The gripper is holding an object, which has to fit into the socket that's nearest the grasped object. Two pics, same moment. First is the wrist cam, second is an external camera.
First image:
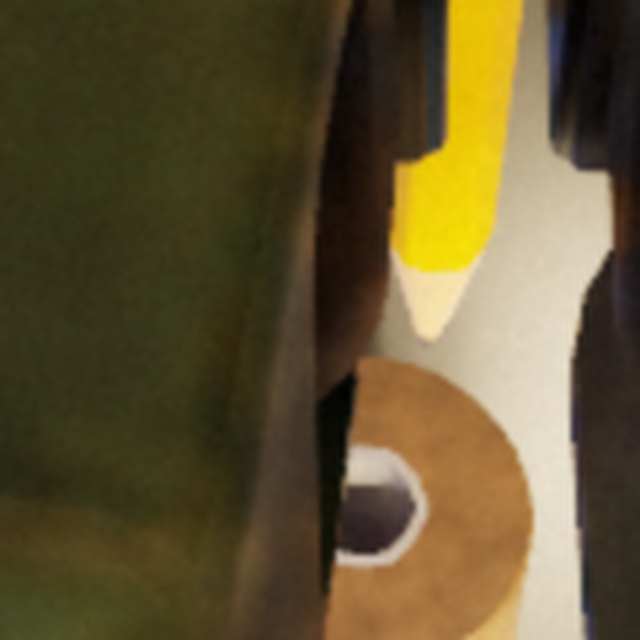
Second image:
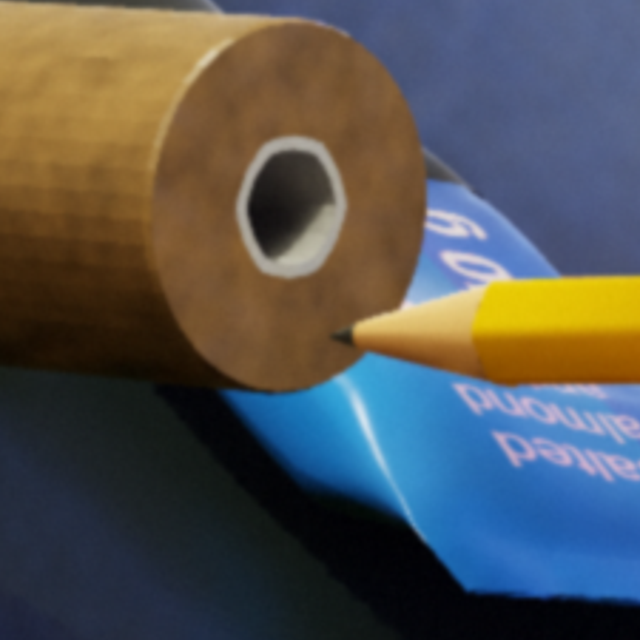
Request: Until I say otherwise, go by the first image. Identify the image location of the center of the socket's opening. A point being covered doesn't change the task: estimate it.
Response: (360, 505)
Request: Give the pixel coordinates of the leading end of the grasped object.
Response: (426, 345)
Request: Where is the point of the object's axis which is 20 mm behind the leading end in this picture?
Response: (439, 201)
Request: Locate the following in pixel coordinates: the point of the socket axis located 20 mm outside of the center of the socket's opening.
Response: (369, 356)
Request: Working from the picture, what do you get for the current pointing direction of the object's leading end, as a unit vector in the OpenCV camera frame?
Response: [-0.02, 0.65, 0.76]
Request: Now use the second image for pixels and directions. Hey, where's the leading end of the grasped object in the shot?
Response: (332, 336)
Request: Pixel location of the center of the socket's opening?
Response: (291, 206)
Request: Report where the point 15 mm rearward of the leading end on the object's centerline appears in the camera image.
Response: (491, 333)
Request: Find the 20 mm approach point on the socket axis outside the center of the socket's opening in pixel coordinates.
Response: (498, 223)
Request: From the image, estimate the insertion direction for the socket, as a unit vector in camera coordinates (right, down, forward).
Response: [-0.76, -0.05, 0.65]
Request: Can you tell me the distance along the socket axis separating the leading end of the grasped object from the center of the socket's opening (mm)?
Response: 8.9
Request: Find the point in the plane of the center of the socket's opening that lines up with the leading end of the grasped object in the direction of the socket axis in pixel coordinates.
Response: (241, 327)
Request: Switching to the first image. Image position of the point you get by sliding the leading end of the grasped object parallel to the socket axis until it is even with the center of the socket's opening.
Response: (420, 409)
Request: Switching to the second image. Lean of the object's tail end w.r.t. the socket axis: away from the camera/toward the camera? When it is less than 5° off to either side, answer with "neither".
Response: neither
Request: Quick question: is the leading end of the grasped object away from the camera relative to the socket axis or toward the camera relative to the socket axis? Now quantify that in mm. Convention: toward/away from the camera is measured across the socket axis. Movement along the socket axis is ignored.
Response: 3.5 mm toward
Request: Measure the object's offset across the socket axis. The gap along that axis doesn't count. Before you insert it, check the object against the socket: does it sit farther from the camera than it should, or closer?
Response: Closer
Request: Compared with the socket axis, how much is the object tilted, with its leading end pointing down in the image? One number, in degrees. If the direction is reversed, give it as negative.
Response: 5
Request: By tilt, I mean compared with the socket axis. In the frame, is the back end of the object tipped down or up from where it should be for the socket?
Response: up
